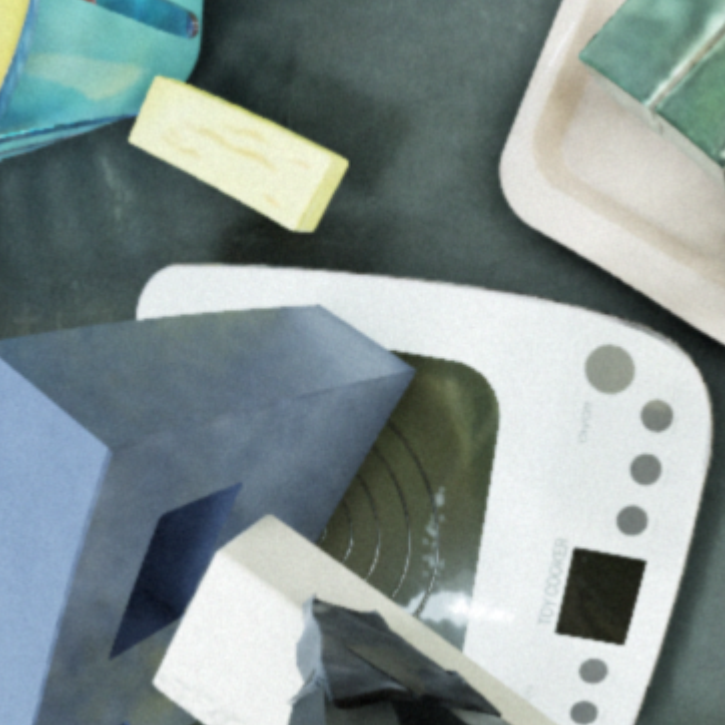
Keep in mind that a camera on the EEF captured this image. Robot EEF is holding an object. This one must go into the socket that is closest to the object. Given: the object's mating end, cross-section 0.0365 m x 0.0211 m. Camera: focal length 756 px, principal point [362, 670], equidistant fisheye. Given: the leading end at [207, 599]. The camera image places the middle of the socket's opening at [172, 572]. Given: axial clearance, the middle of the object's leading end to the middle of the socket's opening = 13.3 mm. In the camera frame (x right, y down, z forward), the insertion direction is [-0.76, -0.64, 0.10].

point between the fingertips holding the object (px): [305, 695]
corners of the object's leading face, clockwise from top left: [215, 549], [269, 510], [201, 637], [149, 685]
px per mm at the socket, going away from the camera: 1.7
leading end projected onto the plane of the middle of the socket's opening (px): [160, 558]
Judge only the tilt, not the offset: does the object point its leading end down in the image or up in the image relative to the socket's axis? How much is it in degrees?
4° down
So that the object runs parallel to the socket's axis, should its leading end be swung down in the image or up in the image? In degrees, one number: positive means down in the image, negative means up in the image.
-4
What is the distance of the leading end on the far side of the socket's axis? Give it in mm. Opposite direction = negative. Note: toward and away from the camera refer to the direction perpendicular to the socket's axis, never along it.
-10.2
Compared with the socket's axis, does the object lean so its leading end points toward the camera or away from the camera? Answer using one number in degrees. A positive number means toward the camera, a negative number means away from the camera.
7
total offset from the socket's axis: 10.2 mm
